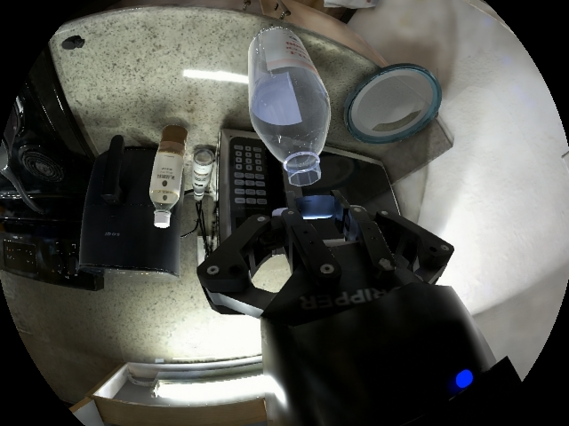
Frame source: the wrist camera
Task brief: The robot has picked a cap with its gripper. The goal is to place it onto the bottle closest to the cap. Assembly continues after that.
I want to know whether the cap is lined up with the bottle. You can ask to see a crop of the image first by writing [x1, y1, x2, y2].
[260, 140, 360, 240]
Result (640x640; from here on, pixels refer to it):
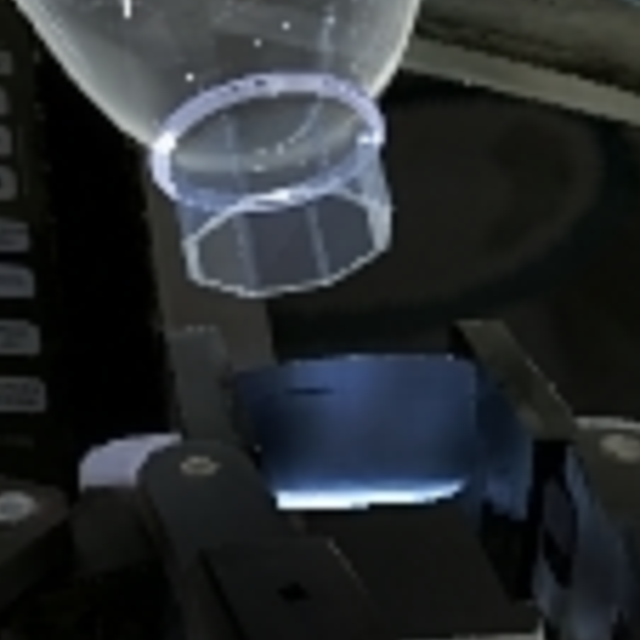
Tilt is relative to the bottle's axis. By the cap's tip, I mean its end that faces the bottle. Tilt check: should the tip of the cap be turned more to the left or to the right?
left
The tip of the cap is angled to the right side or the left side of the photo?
It is angled to the right side.
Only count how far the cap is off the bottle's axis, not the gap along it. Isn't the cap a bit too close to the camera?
No
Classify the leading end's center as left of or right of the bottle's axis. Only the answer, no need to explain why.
Right
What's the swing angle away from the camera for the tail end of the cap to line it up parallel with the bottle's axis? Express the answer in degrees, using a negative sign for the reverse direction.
-15
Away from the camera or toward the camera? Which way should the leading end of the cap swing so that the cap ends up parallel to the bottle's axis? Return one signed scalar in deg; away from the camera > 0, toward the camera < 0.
+15
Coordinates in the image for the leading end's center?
[345, 371]
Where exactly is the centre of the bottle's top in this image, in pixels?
[289, 245]
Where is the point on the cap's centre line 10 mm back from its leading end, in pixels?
[350, 451]
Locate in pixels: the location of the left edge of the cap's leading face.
[217, 380]
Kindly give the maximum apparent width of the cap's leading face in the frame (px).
254
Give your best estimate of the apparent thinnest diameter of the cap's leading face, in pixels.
33
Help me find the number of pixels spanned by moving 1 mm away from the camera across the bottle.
3.9
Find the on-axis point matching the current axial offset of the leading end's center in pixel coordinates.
[307, 340]
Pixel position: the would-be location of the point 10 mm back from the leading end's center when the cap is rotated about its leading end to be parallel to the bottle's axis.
[359, 445]
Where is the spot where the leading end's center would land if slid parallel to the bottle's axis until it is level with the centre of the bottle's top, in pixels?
[326, 281]
